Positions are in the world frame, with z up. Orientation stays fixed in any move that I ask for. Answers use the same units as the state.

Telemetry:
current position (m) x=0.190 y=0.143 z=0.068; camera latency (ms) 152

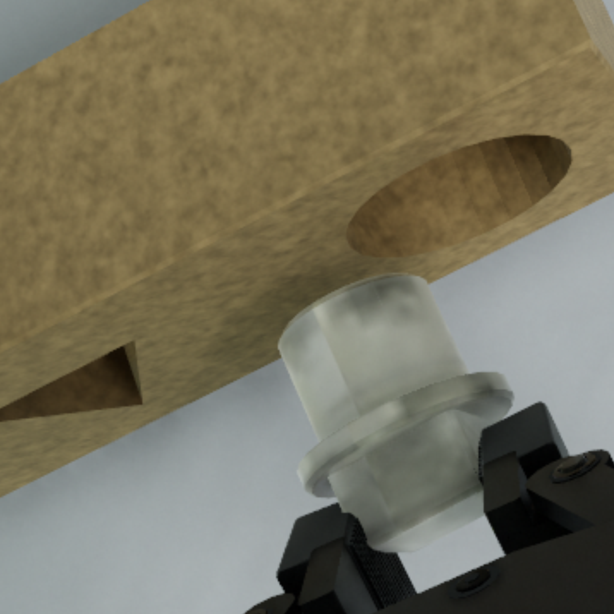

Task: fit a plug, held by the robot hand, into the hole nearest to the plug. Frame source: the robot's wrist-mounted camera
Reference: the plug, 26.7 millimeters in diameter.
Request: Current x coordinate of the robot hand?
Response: 0.190 m
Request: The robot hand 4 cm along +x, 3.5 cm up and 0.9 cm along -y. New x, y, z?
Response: x=0.230 y=0.134 z=0.103
